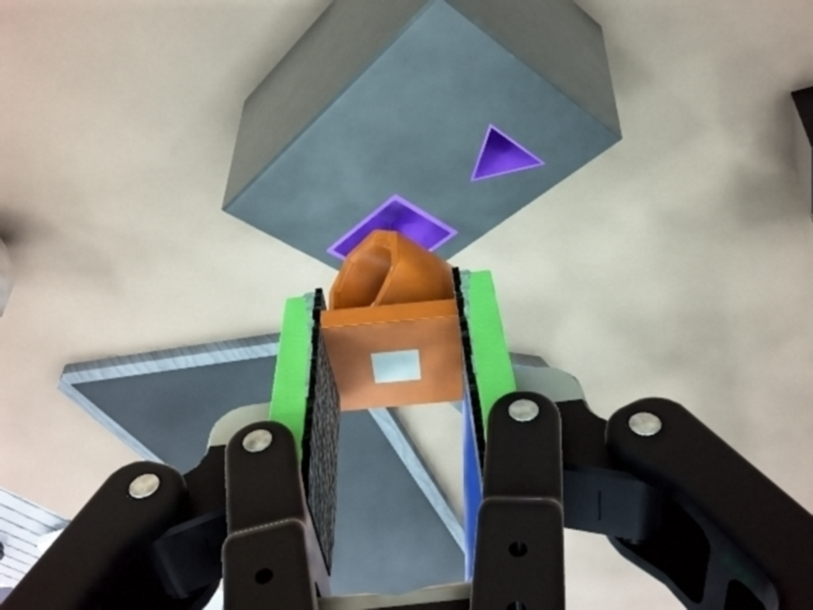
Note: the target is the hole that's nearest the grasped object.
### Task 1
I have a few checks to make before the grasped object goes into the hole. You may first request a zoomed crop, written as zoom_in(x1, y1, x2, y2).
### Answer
zoom_in(200, 130, 540, 470)
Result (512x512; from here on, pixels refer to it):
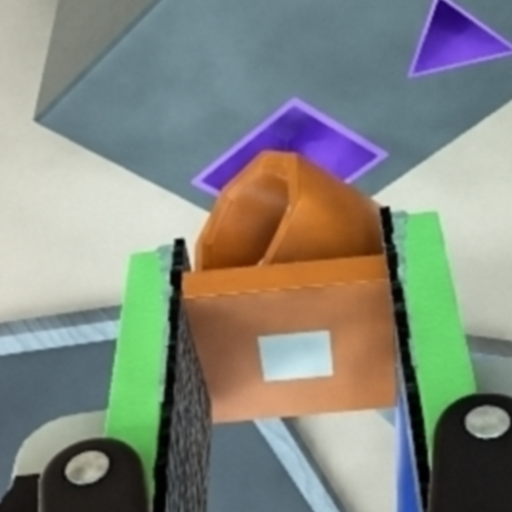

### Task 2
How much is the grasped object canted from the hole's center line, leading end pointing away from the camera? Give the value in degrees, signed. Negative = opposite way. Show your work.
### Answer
If it were straight, the grasped object would be seen about 51° from end-on
It's seen about 43° from end-on
Its tail end leans 51 - 43 = 8° toward the camera, so its leading end points away from the camera
Answer: 8

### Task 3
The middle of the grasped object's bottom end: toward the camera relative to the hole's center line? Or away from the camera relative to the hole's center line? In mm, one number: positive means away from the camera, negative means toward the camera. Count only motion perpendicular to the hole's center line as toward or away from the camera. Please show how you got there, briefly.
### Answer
Leading end at (286, 194), hole at (288, 168)
Gap along the axis ≈ 12.9 mm
Pushed straight in, it lands at (288, 134)
Its miss has a component of 34.0 px toward the camera
Scale that way ≈ 3.91 px/mm
Offset = 34.0 / 3.91 = 8.7 mm
Answer: -8.7

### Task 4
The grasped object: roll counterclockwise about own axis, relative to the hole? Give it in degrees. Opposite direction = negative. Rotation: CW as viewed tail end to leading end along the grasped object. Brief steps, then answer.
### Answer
Across its leading end, its midline runs from (242, 168) to (328, 219)
Matched to the hole, that would run from (241, 169) to (328, 219)
So it's rolled about 1° clockwise
Answer: -1

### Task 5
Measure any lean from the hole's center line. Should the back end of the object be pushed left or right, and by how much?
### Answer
Left, 4°

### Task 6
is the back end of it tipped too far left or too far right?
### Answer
right
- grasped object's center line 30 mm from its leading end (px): (294, 337)
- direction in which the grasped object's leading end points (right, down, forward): [-0.06, -0.72, 0.69]
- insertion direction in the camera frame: [0.02, -0.81, 0.59]
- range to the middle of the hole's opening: 21.3 cm
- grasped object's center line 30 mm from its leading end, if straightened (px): (278, 354)
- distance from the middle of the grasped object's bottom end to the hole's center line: 8.7 mm
